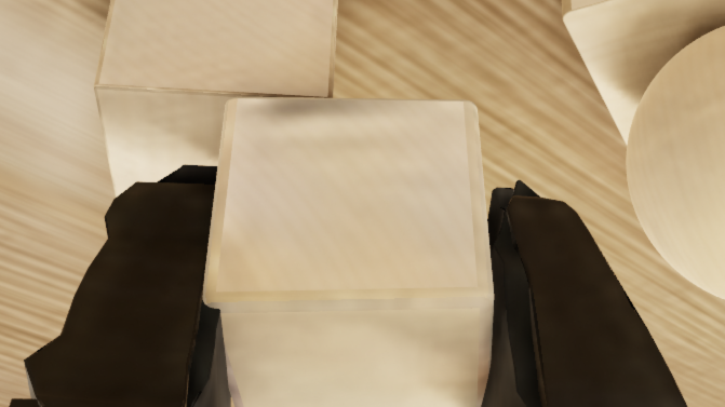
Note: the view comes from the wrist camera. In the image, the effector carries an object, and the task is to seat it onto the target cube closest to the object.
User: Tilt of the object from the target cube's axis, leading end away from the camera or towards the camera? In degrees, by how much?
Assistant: 7° away

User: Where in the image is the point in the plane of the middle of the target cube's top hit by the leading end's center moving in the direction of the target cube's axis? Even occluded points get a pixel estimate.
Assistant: (359,132)

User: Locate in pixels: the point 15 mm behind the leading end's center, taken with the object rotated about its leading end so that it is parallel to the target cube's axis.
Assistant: (358,277)

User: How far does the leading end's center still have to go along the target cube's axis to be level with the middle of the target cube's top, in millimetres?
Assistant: 6.7 mm

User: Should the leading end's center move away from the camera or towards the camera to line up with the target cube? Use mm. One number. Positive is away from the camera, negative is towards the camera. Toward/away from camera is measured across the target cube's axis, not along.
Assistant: 7.4

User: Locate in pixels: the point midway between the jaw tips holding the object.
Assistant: (358,243)

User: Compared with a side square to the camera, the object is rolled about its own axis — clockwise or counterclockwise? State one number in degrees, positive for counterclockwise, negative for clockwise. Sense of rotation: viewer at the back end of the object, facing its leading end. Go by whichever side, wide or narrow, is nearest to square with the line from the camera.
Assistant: 2

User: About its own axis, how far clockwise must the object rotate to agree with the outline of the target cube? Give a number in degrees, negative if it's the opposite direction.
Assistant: 7

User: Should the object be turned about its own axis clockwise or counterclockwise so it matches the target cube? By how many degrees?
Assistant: 7° clockwise

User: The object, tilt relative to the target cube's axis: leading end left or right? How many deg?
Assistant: 1° right

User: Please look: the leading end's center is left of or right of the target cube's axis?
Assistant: Right

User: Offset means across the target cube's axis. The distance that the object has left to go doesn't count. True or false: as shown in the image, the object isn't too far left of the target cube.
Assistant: True

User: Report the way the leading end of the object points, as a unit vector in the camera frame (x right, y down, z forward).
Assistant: [-0.01, -0.75, 0.66]

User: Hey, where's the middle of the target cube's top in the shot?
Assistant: (216,155)

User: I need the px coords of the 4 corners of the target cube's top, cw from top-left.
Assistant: (91,86), (332,100), (320,213), (114,203)

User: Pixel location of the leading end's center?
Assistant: (358,174)

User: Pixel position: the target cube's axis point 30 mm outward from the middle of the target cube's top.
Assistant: (196,359)

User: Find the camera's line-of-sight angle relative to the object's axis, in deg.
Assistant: 51

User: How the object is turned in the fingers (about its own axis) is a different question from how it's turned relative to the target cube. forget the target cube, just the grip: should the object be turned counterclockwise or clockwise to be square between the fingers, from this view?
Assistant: clockwise

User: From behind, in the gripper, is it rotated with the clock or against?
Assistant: against
